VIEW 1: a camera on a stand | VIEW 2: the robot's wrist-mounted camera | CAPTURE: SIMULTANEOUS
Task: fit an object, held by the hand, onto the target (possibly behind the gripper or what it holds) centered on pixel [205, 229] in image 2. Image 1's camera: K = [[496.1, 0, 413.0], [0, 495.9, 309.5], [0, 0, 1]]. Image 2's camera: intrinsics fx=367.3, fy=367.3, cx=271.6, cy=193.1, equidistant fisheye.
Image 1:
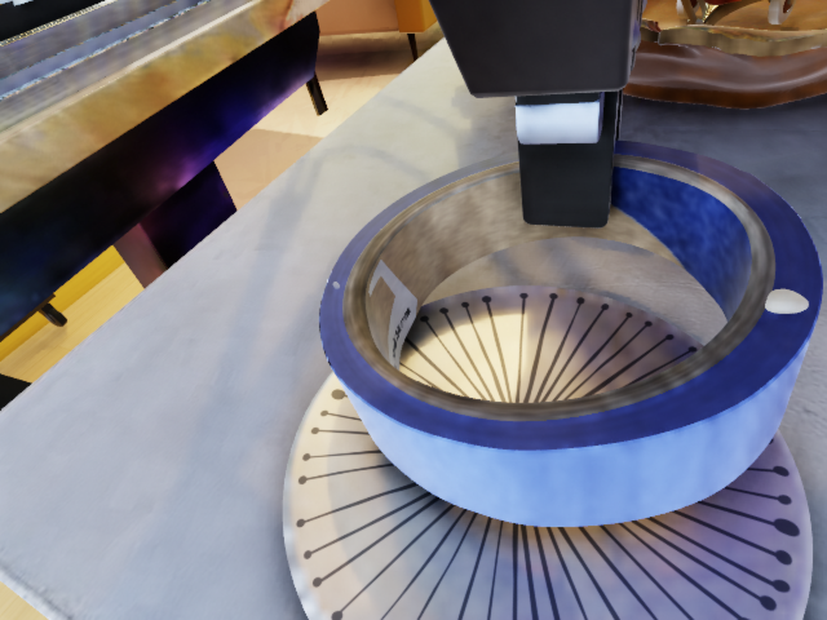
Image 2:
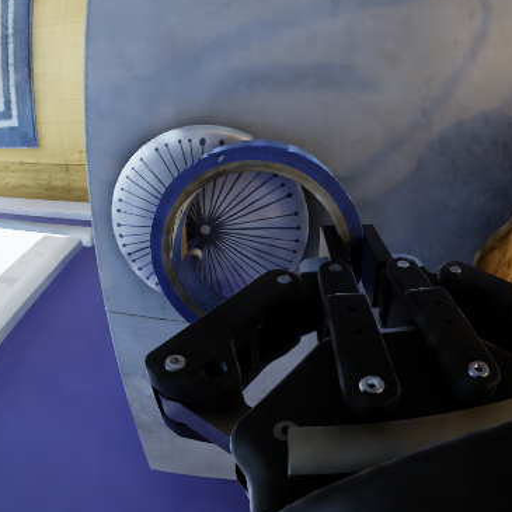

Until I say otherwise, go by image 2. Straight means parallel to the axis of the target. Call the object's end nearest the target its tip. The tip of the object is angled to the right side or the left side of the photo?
It is angled to the right side.
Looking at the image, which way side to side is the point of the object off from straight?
Right
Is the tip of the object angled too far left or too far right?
Too far right
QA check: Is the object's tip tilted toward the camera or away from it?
The tip is tilted 6° away from the camera.
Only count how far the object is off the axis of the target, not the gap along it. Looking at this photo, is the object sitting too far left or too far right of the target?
It's sitting too far right.
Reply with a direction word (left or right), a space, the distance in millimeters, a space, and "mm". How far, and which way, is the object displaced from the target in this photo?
right 26.2 mm
